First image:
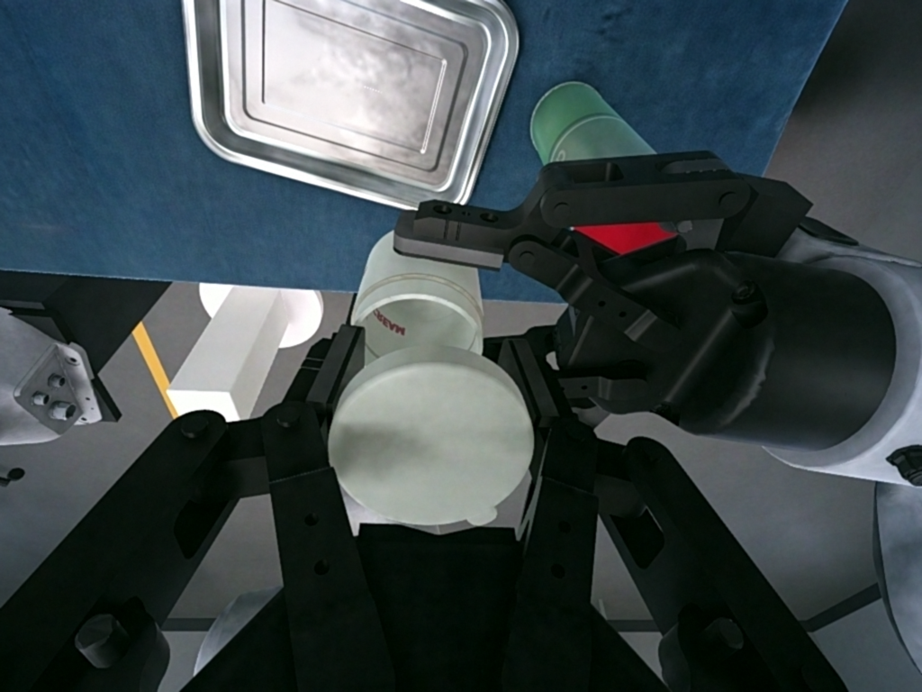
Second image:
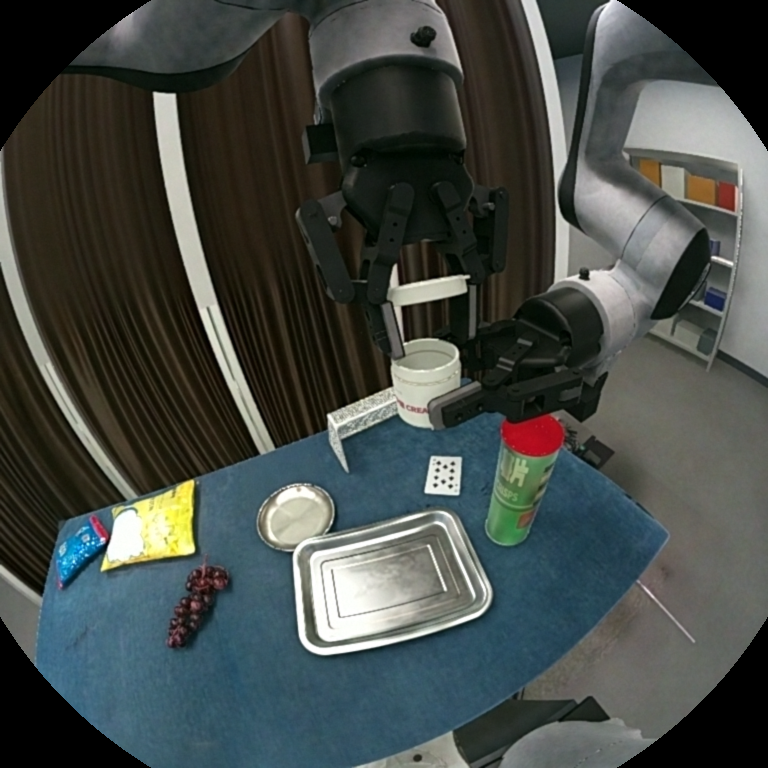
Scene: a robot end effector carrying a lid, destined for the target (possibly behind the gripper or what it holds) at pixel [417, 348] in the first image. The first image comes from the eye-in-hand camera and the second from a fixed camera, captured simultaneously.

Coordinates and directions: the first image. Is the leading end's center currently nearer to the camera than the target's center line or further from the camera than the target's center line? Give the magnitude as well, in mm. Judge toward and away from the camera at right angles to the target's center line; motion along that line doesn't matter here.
Nearer, 3 mm

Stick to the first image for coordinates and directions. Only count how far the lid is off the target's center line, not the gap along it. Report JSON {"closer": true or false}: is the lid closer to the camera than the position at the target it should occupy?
{"closer": true}

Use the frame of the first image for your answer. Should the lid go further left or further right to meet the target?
left

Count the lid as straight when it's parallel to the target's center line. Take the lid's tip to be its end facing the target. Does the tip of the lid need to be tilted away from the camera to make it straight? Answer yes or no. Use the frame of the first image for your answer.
no

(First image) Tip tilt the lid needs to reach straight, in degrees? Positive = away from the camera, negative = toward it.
-15.0°

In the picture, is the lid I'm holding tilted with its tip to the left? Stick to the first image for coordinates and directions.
Yes
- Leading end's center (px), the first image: [432, 429]
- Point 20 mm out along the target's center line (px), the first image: [413, 392]
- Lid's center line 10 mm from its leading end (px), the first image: [432, 453]
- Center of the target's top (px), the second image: [424, 353]
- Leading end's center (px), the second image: [425, 298]
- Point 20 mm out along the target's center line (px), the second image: [422, 325]
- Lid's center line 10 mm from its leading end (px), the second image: [422, 282]
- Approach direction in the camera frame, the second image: [0.14, 0.83, 0.54]
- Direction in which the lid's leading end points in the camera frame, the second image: [0.22, 0.93, 0.31]
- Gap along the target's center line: 36 mm
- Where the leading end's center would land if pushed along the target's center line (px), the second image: [430, 348]
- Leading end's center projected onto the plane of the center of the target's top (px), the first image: [435, 342]

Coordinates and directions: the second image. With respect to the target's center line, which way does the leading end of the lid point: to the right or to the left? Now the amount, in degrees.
Right, 5.9 degrees

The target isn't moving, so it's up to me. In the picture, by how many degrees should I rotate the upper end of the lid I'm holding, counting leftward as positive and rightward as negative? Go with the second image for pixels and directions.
-5.9°

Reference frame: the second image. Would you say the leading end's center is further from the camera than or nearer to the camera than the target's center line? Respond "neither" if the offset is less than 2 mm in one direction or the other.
Further

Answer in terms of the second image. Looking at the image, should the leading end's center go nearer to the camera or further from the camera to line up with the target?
Nearer

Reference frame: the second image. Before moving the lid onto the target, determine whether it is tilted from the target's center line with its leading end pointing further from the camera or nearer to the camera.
Nearer

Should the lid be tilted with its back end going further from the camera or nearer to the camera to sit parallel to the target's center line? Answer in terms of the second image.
Nearer
